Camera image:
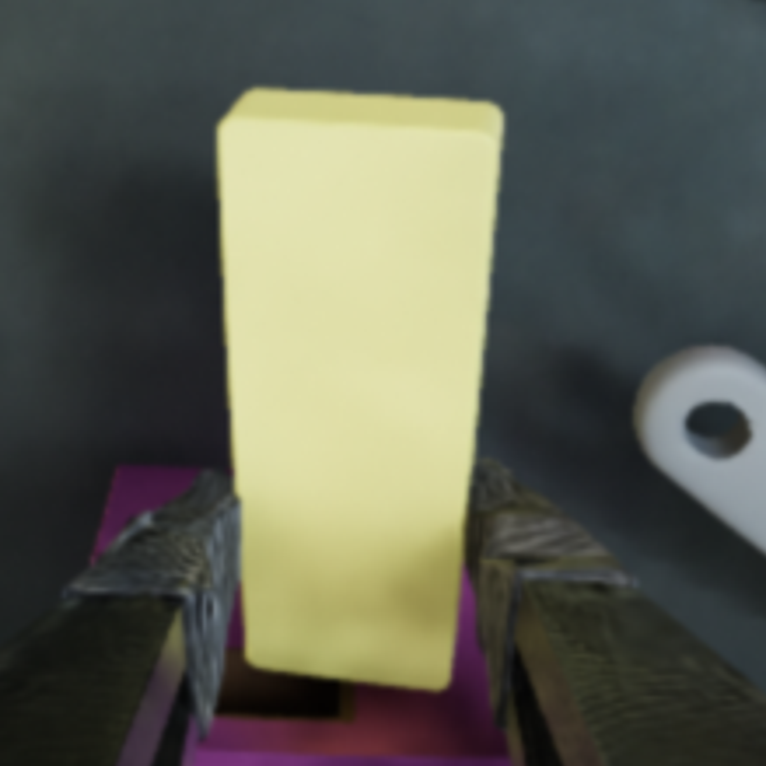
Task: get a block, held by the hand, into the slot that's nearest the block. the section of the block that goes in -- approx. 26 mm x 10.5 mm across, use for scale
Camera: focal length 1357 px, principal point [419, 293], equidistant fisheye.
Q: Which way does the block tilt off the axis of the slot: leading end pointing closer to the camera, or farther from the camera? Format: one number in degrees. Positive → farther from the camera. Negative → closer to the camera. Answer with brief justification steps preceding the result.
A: If it were straight, the block would be seen about 50° from end-on
It's seen about 42° from end-on
Its tail end leans 50 - 42 = 8° closer to the camera, so its leading end points farther from the camera
Answer: 8
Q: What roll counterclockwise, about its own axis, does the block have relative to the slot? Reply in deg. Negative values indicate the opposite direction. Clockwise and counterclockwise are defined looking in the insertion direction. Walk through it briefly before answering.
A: Across its leading end, its midline runs from [255, 641] to [451, 666]
Matched to the slot, that would run from [253, 653] to [452, 654]
So it's rolled about 9° clockwise
Answer: -9
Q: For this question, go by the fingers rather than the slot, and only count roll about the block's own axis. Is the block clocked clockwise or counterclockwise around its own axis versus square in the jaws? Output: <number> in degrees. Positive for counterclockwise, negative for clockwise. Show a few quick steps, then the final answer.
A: Across its leading end, its midline runs from [255, 641] to [451, 666]
Square in the fingers, that would run from [253, 653] to [452, 654]
So it's rolled about 10° clockwise
Answer: -10
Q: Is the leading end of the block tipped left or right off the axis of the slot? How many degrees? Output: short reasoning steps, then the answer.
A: Leading end at [352, 654]
50 mm back along its center line: [356, 332]
If it were straight, that would be at [370, 301]
The difference has a component of 15.2 px left
At about 9.26 px/mm, that's 15.2 / 9.26 = 1.6 mm
Its tail end leans asin(1.6 / 50) = 2° that way, so its leading end points right
Answer: Right, 2 degrees
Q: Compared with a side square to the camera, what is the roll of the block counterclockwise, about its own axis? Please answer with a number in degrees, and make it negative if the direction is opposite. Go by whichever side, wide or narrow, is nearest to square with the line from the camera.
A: -9
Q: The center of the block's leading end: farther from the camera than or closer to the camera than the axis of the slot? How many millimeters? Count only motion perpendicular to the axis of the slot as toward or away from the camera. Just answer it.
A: Farther, 3.9 mm
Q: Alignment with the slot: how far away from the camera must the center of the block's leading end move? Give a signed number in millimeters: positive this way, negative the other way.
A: -3.9
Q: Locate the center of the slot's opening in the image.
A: [231, 682]
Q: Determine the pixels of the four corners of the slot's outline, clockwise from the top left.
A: [129, 646], [341, 655], [341, 718], [116, 708]
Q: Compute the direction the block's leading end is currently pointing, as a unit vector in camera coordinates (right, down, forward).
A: [-0.04, 0.85, 0.53]
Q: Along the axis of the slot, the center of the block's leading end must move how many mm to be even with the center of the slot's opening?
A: 1.7 mm
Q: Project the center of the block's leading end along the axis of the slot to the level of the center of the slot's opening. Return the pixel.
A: [352, 664]
